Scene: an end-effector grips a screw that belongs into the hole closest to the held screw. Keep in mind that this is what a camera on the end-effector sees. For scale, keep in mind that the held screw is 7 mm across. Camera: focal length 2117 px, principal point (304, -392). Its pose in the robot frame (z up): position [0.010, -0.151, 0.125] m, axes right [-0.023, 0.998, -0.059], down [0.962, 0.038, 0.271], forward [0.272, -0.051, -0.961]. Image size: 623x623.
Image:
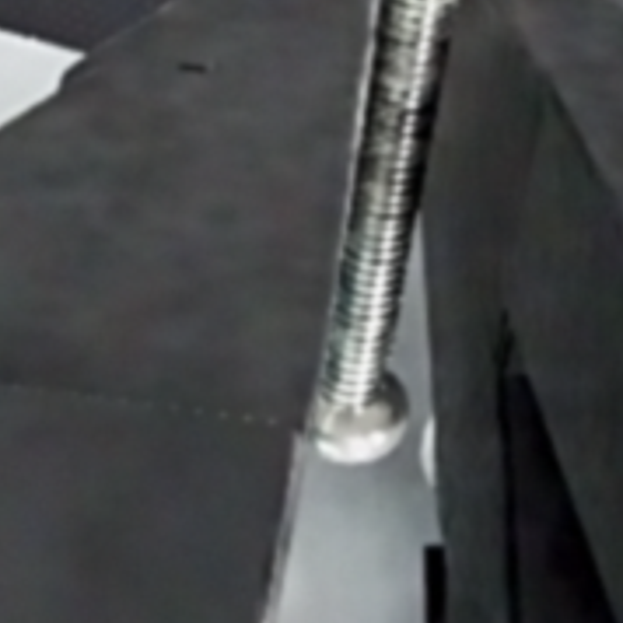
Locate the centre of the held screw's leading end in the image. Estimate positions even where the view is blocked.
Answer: (339, 432)
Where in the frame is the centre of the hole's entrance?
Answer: (494, 453)
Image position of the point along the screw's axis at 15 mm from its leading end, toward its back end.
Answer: (381, 205)
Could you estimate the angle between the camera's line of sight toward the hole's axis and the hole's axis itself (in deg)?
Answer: 23
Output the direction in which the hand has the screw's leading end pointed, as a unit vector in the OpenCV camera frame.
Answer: [-0.14, 0.93, 0.33]
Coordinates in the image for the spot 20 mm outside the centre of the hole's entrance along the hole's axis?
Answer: (516, 289)
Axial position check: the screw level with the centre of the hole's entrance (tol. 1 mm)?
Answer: no
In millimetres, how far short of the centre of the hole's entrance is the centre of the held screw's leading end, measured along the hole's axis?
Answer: 5 mm
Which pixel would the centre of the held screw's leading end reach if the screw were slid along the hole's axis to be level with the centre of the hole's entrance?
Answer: (339, 471)
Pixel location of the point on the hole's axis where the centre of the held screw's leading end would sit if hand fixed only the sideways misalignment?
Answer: (499, 414)
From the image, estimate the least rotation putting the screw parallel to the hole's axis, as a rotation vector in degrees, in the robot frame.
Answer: [4, 26, 6]
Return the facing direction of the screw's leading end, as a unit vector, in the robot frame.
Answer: [0.99, -0.12, -0.06]
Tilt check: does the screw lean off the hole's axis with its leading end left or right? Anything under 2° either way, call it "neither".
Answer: left
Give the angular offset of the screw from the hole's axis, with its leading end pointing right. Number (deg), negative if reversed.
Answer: -6
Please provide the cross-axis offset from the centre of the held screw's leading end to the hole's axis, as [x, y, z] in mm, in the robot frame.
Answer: [-0.8, 8.8, -1.3]
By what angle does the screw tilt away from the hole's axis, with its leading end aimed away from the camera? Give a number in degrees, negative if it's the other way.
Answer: -27
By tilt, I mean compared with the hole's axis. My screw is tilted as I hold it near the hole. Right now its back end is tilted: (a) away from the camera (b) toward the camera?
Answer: a
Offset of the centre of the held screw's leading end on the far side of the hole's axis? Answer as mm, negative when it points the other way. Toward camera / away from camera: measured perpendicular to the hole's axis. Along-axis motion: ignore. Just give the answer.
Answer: -2
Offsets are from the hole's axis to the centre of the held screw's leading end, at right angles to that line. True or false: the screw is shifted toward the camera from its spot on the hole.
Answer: True
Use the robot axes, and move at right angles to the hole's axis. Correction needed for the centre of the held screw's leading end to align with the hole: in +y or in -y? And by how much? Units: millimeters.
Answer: 9 mm +y
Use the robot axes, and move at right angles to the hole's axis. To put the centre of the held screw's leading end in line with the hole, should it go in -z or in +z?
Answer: -z
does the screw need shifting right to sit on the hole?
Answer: yes
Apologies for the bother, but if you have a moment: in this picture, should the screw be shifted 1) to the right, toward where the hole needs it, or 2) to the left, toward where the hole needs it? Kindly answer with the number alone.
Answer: 1
